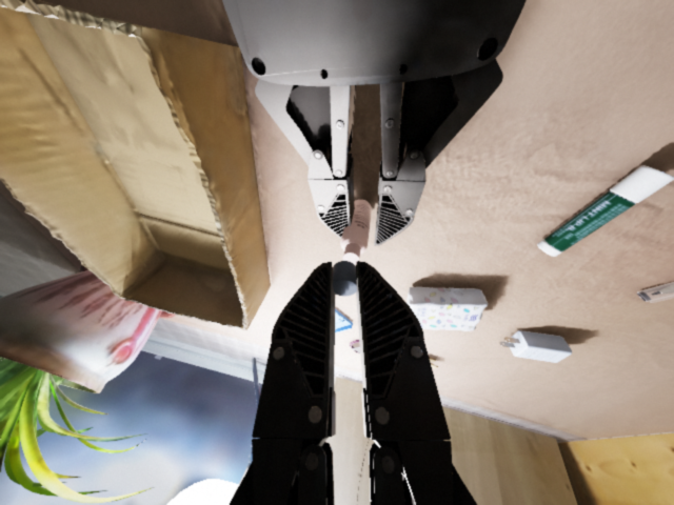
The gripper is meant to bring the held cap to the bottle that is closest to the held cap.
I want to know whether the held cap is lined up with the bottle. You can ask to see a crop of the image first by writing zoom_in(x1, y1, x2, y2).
zoom_in(300, 220, 410, 330)
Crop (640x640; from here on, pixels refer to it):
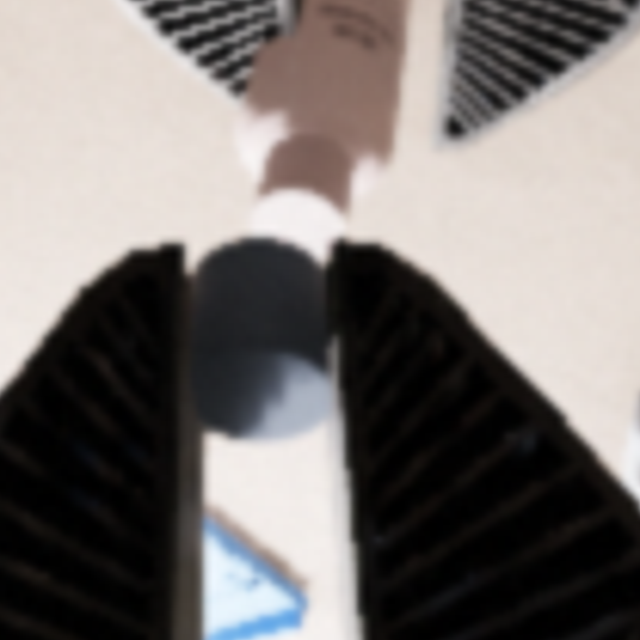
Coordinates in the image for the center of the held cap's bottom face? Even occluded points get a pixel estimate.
[258, 286]
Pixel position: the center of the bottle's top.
[297, 227]
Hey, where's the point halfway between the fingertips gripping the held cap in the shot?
[259, 318]
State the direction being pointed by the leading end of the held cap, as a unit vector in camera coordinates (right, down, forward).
[0.01, -0.64, 0.77]
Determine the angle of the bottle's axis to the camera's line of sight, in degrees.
43
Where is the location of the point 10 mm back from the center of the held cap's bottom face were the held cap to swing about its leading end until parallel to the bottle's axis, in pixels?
[243, 358]
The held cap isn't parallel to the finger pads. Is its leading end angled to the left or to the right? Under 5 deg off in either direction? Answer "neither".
neither
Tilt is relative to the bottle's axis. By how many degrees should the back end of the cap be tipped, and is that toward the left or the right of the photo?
10°, toward the left.
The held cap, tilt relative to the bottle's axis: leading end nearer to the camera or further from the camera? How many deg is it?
2 deg further
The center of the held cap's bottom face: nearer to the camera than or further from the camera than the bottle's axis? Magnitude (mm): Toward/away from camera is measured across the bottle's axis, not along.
8 mm nearer
